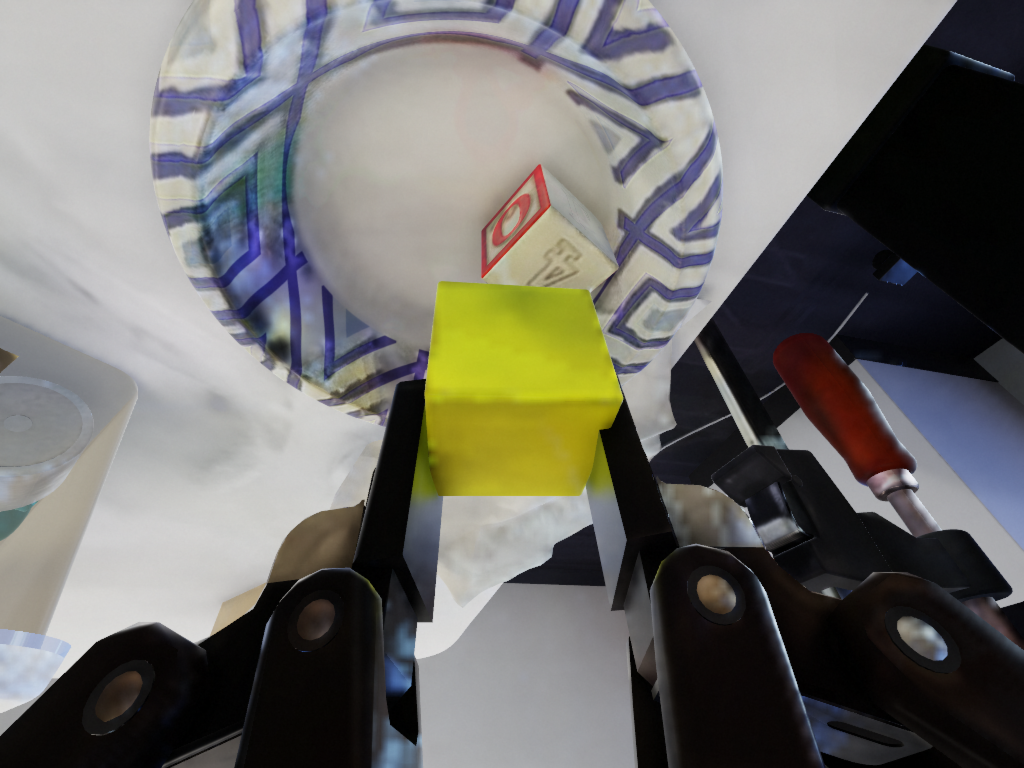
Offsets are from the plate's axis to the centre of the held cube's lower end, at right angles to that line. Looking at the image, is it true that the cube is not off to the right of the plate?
No
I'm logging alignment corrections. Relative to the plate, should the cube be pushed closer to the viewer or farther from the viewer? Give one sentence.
It should be pushed farther from the viewer.
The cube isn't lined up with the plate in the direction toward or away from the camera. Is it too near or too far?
Too near
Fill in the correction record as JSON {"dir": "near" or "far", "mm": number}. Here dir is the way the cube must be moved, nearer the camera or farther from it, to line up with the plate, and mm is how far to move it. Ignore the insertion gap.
{"dir": "far", "mm": 11.9}
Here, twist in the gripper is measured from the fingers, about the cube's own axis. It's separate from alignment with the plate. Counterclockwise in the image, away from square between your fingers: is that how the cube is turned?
No
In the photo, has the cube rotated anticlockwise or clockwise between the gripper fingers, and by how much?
It has rotated 8° clockwise between the fingers.
